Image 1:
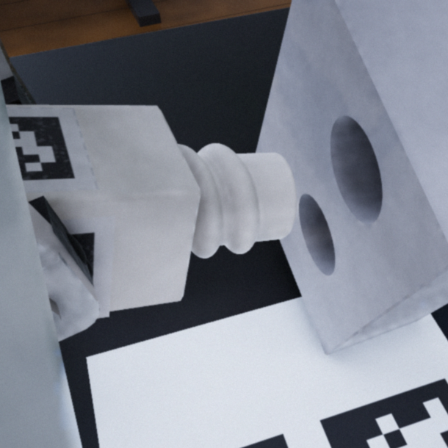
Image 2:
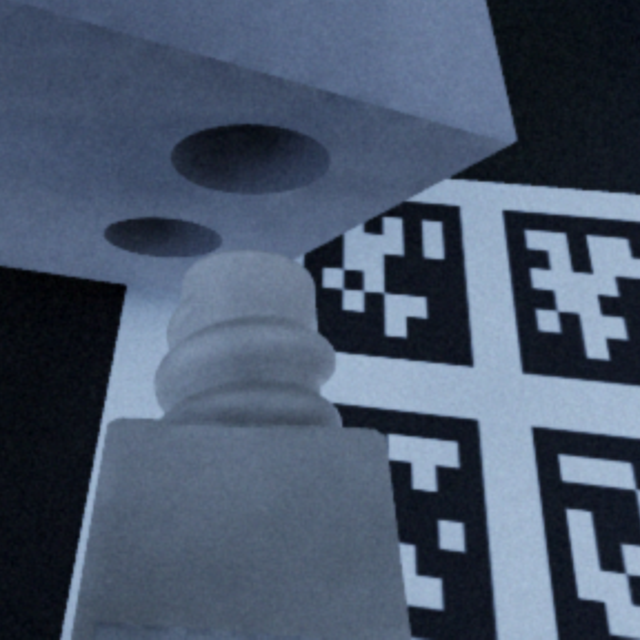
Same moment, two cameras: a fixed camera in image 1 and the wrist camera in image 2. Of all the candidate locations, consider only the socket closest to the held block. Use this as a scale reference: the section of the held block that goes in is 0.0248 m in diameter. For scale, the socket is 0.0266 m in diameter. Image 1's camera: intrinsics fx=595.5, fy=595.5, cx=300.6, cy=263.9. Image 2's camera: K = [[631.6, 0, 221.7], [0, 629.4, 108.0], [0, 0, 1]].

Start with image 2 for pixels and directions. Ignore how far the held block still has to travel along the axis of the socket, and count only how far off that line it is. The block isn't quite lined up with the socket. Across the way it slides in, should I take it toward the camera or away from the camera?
toward

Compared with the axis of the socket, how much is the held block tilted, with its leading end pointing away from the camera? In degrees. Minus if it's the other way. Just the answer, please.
15

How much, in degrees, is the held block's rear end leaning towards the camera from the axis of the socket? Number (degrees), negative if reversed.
15
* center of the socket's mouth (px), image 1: (354, 171)
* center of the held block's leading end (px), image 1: (277, 196)
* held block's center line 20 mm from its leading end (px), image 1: (195, 202)
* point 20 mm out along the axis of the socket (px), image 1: (278, 193)
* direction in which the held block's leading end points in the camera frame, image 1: [0.88, -0.12, 0.46]
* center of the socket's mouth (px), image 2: (249, 163)
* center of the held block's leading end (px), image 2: (248, 283)
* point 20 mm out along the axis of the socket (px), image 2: (247, 281)
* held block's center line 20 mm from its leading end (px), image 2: (245, 421)
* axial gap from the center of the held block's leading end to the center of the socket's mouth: 20.1 mm
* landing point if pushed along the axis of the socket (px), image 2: (250, 165)
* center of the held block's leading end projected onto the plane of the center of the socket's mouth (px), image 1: (354, 173)

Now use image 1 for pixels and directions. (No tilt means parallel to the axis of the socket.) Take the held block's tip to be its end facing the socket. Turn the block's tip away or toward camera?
toward

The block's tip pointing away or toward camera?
away

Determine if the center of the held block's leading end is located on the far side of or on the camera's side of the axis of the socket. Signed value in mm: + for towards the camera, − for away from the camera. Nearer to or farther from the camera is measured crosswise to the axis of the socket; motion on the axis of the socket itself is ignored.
-0.5
